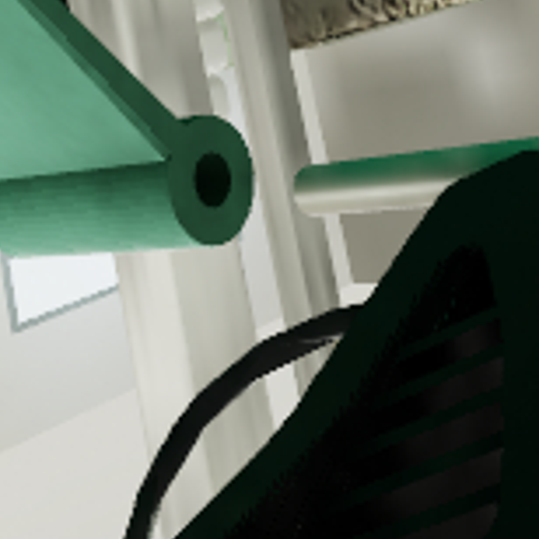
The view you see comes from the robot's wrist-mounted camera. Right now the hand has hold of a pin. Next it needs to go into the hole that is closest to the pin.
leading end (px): [307, 190]
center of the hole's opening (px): [212, 179]
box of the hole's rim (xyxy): [193, 152, 231, 207]
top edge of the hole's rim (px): [211, 151]
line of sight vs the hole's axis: 45°
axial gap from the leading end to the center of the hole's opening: 9.4 mm
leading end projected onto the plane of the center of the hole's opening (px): [255, 195]
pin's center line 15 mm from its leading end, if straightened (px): [398, 182]
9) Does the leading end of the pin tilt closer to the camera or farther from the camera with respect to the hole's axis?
farther
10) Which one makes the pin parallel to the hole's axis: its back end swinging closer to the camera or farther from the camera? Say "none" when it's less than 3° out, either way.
farther
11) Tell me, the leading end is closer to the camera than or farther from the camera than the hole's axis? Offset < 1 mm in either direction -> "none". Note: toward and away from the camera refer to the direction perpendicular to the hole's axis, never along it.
farther
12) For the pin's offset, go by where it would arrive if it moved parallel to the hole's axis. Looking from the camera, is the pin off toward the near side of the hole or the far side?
Far side
